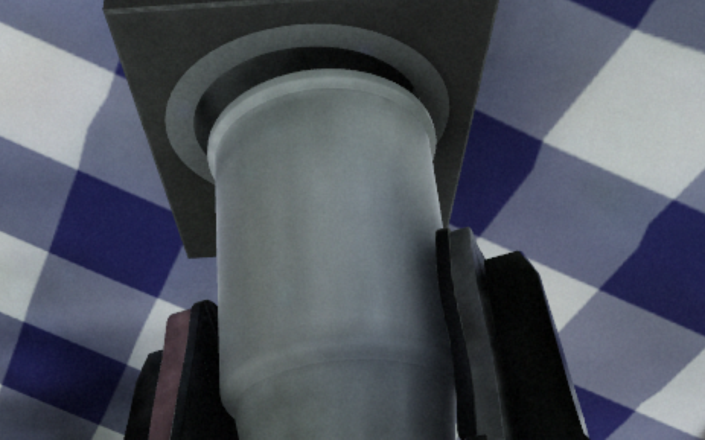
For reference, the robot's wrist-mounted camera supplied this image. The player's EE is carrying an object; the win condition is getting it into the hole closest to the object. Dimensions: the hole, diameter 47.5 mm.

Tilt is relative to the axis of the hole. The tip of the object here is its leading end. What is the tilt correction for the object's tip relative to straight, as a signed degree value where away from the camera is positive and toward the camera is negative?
-3°
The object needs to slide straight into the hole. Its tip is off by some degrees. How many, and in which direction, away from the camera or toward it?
3 degrees, away from the camera.
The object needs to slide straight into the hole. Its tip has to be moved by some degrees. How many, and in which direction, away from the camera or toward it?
3 degrees, toward the camera.
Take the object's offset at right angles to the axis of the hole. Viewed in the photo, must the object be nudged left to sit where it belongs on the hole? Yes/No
Yes
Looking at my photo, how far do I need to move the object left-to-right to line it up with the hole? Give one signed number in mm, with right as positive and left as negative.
-2 mm
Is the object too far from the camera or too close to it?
Too close to the camera, by 1 mm.
